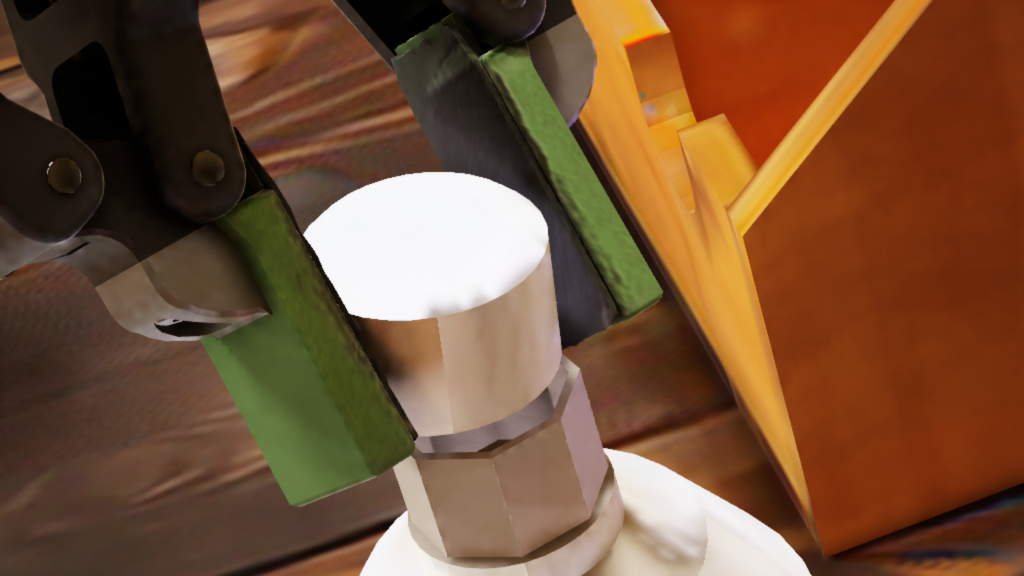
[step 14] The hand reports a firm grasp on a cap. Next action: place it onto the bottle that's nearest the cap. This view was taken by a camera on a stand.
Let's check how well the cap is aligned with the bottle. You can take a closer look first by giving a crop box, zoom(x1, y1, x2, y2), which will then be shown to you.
zoom(250, 76, 750, 576)
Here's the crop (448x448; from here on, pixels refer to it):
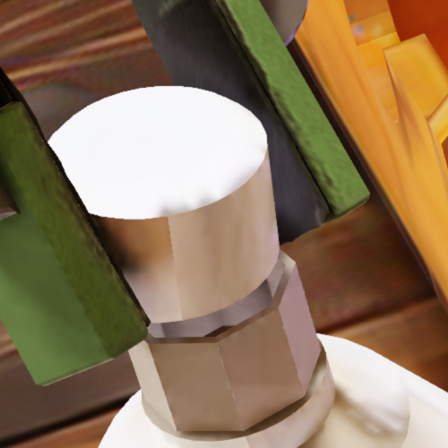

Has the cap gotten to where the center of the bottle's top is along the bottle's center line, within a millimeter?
no

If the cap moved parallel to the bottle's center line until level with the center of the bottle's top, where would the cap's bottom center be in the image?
(178, 287)

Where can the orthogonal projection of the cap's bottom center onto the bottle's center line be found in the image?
(195, 253)

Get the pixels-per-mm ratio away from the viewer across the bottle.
4.0

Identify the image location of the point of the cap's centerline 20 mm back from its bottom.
(152, 143)

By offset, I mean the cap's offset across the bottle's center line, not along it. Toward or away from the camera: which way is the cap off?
Away from the camera

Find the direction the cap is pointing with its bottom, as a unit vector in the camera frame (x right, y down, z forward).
[0.10, 0.82, 0.56]

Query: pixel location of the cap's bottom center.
(168, 255)

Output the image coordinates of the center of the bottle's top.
(205, 286)
